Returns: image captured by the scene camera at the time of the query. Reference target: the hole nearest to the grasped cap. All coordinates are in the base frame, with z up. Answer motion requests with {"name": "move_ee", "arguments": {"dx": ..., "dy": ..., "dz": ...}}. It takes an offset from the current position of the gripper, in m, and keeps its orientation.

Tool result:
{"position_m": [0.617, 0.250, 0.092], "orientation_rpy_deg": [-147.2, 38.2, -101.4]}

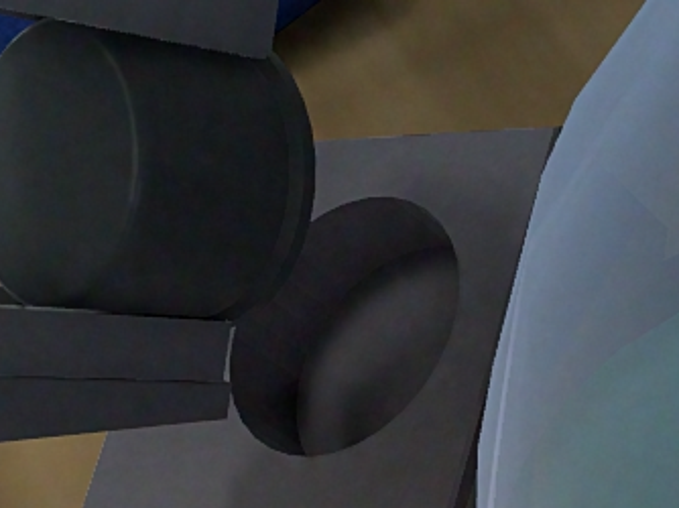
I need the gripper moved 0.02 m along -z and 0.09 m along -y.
{"name": "move_ee", "arguments": {"dx": 0.000, "dy": -0.090, "dz": -0.020}}
